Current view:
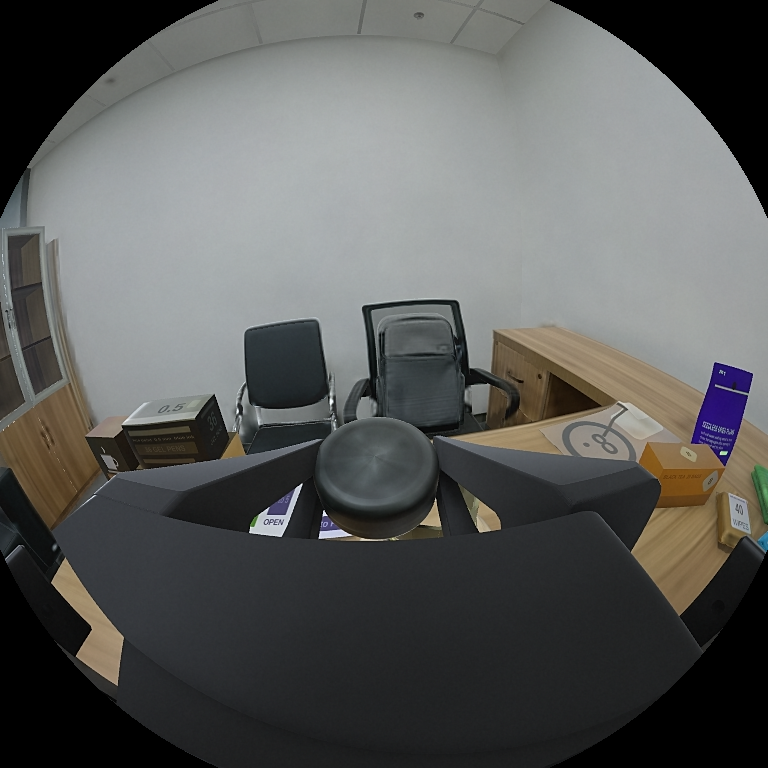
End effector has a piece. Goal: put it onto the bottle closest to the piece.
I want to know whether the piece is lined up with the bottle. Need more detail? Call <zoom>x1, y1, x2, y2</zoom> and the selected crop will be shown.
<zoom>270, 360, 570, 660</zoom>
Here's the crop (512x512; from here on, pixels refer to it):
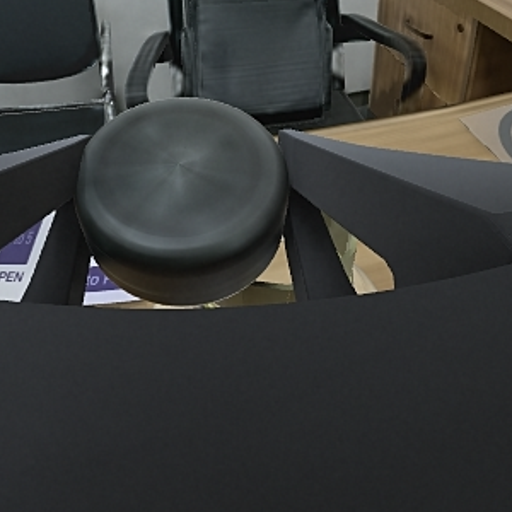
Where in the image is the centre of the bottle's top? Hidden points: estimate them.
(278, 227)
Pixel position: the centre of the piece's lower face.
(184, 217)
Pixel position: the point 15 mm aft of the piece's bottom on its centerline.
(179, 174)
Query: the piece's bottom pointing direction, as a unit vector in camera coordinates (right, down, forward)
[0.04, 0.81, 0.59]
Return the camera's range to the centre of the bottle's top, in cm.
11.2 cm
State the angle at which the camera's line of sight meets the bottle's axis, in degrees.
45°
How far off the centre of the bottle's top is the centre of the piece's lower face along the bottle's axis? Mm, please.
6.3 mm
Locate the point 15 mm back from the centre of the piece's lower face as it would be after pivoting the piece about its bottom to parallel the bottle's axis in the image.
(178, 162)
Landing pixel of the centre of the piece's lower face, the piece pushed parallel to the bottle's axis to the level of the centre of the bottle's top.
(186, 238)
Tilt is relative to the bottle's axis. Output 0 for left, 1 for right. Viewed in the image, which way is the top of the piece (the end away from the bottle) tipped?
1
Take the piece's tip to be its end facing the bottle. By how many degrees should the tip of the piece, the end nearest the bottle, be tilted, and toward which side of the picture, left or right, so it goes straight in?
2° to the right
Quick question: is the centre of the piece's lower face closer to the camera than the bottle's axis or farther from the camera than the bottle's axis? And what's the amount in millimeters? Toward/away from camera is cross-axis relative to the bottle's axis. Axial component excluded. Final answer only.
Closer, 2.5 mm
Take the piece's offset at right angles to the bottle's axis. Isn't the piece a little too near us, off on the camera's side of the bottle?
Yes
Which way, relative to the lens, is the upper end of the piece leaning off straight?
Toward the lens
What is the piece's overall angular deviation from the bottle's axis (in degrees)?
13°
